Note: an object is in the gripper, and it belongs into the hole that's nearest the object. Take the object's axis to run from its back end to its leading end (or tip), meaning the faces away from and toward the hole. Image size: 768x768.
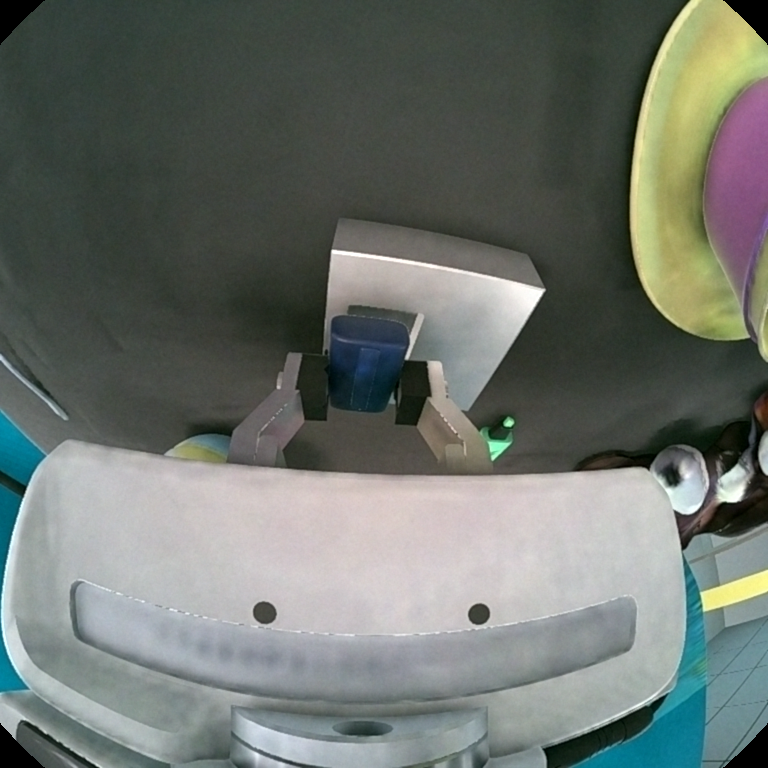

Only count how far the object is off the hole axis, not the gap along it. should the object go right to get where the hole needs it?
yes
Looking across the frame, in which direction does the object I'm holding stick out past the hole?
To the left.
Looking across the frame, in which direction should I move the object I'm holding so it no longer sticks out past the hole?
To the right.
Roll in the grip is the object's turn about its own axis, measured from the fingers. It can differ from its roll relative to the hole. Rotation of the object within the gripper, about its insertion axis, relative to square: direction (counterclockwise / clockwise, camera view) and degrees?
clockwise, 3.4°
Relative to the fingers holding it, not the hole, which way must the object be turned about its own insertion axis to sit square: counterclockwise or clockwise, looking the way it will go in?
Counterclockwise
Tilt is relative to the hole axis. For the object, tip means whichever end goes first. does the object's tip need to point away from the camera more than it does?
no
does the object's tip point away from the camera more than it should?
yes
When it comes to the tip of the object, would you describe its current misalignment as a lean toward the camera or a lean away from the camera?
Away
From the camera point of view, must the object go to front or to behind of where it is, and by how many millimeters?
To behind, 3 mm
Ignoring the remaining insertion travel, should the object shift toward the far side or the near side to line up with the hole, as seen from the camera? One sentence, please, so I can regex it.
It should shift toward the far side.
